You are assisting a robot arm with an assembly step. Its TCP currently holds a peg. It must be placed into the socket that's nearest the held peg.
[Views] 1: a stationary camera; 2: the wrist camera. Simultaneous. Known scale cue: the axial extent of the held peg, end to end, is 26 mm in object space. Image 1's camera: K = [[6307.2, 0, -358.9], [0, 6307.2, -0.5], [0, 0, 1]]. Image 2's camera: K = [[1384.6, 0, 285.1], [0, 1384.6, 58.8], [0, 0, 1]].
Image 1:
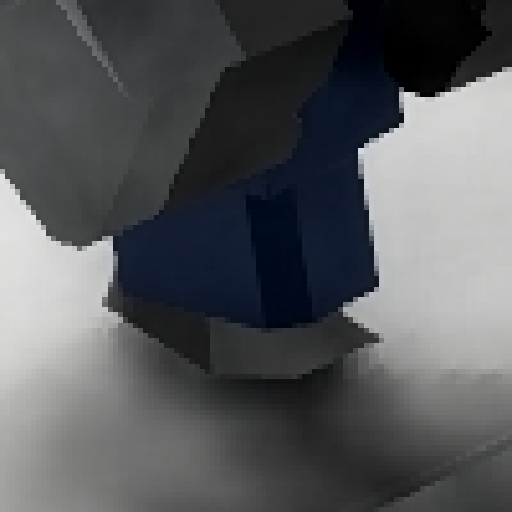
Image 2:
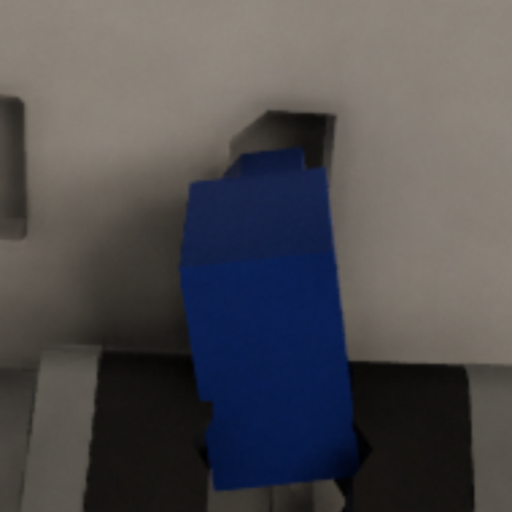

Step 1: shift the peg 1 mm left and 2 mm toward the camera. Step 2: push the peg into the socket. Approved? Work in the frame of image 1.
Not yet. That move goes the wrong way. Swing the peg's rear end 4 deg right and 7 deg toward the camera, pivoting on its leading end. Move the peg 1 mm left and 2 mm away from the camera. Then slide it straight in.
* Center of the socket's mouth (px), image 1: [224, 309]
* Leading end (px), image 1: [237, 287]
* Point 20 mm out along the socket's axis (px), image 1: [199, 22]
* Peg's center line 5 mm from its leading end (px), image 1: [225, 212]
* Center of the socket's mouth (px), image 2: [276, 194]
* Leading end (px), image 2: [271, 228]
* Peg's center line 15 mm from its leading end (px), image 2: [271, 304]
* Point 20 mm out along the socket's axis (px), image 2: [274, 320]
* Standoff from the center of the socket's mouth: 3 mm
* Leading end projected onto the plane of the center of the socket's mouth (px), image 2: [271, 213]
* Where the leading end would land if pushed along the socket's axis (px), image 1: [240, 324]
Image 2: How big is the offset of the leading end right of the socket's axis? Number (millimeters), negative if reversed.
0
